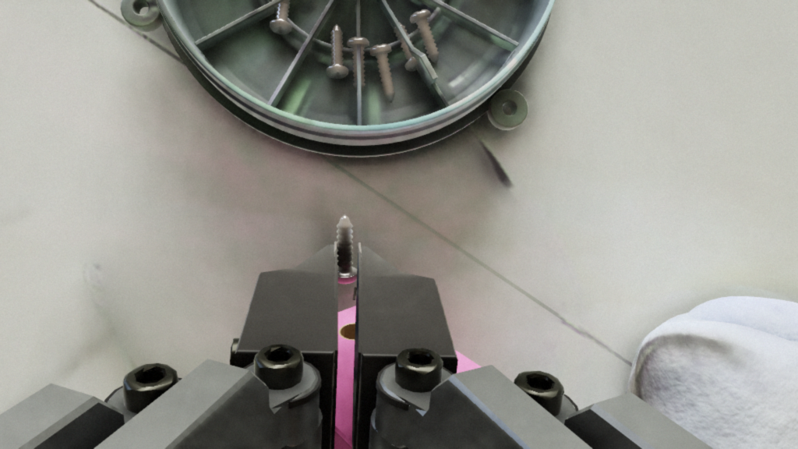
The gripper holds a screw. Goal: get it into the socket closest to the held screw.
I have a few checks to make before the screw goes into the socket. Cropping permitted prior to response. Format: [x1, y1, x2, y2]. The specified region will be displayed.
[240, 180, 490, 430]
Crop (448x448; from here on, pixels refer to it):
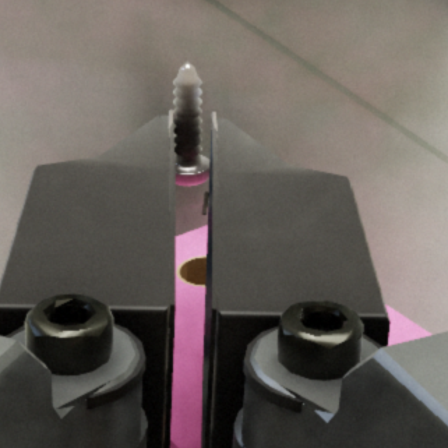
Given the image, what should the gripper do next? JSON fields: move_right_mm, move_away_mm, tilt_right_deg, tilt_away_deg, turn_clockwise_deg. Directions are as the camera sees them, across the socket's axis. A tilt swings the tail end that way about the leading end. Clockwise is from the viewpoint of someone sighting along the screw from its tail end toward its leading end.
{"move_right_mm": 2.0, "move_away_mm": 4.1, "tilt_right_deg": -1, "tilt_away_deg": 0, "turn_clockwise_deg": 0}
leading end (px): (188,179)
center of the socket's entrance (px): (205,270)
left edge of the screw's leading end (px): (163,179)
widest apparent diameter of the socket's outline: 52 px
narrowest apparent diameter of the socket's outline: 28 px
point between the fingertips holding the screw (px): (188,121)
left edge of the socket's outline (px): (179,271)
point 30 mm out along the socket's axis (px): (202,58)
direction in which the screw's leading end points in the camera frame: [-0.03, 0.93, 0.38]
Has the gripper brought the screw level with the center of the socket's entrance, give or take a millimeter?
no
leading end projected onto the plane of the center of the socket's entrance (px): (190,288)
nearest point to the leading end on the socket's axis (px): (204,164)
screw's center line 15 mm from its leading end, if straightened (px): (186,65)
